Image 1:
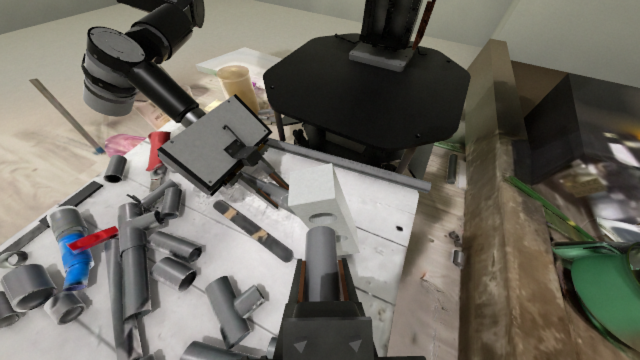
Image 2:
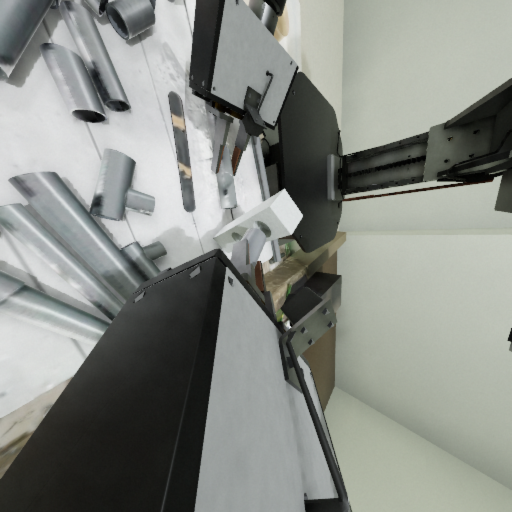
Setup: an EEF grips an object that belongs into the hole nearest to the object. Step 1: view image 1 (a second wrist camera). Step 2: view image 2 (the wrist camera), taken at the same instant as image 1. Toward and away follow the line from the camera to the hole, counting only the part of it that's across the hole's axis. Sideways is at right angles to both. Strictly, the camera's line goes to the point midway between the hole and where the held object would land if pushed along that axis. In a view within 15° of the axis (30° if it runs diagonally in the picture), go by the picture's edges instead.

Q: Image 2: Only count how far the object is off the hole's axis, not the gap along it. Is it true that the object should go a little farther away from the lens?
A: Yes
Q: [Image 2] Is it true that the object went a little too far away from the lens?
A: No
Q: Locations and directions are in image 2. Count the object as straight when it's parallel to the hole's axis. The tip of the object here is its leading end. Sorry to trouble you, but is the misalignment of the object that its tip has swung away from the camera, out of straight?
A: Yes
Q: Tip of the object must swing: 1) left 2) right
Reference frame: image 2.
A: 2
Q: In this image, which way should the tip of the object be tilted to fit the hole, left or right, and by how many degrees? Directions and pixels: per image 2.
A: Right, 8 degrees
